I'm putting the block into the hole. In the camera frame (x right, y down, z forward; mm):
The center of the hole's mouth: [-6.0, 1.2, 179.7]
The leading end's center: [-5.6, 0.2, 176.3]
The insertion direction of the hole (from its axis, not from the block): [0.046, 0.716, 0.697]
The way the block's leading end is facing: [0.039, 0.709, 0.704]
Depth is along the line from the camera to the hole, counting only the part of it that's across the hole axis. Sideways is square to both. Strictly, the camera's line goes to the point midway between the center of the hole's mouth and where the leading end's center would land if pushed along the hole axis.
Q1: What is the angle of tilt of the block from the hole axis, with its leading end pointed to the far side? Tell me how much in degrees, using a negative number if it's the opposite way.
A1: 1
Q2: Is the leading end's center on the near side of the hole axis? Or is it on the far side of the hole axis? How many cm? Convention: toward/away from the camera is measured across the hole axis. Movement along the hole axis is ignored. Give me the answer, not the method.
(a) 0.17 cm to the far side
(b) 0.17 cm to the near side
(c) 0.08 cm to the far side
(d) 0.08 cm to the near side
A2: b
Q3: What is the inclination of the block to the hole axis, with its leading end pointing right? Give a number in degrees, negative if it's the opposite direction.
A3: 0
